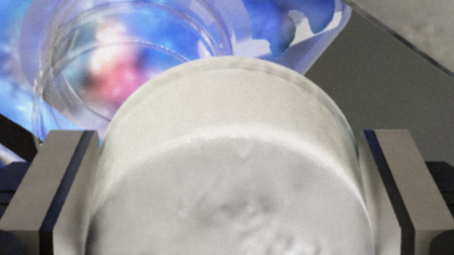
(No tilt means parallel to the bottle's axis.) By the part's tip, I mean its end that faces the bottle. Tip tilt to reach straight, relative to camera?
3° away from the camera.
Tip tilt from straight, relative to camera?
3° toward the camera.
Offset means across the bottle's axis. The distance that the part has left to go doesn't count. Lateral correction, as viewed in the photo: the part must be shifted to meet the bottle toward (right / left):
Left
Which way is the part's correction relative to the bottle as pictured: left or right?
Left
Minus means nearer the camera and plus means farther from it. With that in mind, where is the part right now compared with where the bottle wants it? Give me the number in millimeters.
-1.9 mm
